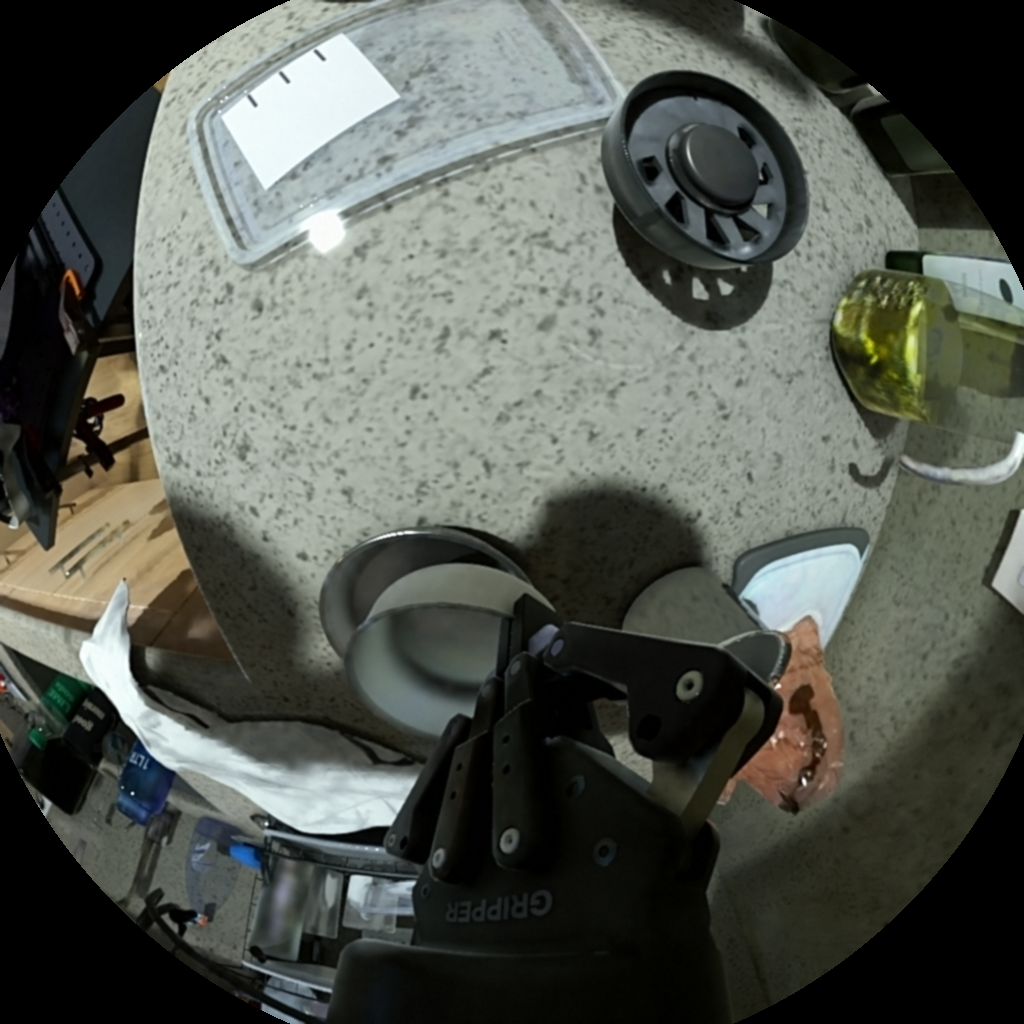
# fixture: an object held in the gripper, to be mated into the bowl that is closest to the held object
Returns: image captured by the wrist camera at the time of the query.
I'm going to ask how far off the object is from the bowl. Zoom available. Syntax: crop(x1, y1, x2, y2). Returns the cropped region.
crop(240, 270, 790, 820)
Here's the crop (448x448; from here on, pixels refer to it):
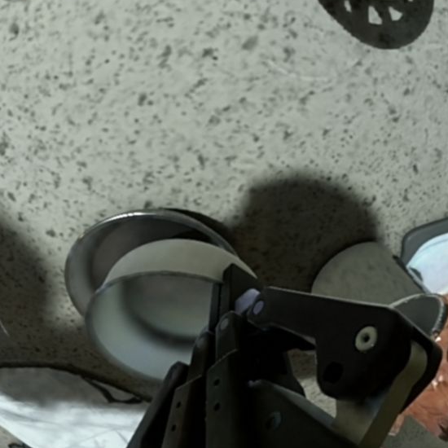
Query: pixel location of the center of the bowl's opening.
[153, 294]
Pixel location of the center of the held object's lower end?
[186, 294]
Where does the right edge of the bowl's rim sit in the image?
[240, 298]
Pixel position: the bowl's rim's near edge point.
[155, 217]
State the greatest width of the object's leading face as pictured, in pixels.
136 px
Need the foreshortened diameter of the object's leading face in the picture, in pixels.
96 px
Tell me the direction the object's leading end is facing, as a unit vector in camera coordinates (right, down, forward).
[0.02, -0.45, 0.89]
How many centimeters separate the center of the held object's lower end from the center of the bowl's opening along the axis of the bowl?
1.21 cm
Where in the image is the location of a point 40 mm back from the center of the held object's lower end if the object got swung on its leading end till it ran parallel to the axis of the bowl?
[187, 341]
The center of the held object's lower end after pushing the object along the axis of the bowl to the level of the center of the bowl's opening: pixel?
[185, 283]
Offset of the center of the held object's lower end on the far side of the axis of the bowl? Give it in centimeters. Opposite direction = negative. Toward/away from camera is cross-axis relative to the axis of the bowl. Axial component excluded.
-1.31
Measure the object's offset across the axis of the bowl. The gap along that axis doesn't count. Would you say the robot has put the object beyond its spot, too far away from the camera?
No
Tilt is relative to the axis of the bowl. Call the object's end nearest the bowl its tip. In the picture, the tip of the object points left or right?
right
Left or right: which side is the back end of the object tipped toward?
Left
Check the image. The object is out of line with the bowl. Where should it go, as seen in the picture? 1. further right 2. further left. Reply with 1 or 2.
2
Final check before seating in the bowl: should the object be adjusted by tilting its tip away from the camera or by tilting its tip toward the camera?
It should be adjusted by tilting its tip 2.3° away from the camera.
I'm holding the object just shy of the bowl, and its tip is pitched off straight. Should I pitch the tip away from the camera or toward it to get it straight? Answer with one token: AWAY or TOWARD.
AWAY
